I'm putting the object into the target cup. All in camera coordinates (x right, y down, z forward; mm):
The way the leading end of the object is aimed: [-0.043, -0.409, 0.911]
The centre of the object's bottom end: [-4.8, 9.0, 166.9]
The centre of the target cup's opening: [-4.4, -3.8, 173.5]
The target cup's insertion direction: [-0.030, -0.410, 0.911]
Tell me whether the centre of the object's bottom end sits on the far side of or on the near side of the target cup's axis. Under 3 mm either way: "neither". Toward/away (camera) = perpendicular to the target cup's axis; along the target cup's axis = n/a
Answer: Far side
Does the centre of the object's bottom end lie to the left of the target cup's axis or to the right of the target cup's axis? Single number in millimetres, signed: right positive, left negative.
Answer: -0.7
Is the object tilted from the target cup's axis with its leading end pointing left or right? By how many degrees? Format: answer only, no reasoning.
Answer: 0.8° left
